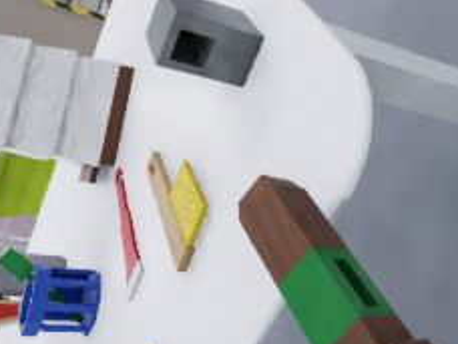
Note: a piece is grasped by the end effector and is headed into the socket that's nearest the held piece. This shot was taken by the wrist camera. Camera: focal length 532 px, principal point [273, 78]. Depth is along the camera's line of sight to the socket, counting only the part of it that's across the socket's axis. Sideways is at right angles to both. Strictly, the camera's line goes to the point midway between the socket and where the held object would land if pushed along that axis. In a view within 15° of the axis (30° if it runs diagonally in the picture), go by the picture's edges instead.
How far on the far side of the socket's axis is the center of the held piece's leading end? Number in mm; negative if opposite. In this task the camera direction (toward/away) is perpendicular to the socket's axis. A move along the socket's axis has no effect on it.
0
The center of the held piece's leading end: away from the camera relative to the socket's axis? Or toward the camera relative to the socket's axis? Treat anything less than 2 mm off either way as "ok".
ok
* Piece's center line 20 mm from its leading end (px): [296, 240]
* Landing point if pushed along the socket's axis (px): [192, 49]
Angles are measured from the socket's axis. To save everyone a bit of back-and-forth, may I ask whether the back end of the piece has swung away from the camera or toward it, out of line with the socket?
Away
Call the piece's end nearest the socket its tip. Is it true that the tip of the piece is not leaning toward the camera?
No
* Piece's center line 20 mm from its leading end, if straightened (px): [286, 234]
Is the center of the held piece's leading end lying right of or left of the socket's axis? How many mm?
0 mm
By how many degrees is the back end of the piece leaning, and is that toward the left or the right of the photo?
5°, toward the right.
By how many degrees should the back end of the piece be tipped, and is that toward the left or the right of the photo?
5°, toward the left.
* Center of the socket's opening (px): [192, 49]
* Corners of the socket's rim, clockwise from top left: [180, 29], [215, 39], [203, 68], [169, 59]
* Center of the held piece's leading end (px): [264, 191]
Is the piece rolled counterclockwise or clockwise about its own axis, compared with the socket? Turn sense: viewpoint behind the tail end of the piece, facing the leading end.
Clockwise
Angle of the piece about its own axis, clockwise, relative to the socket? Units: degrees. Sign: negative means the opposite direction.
12
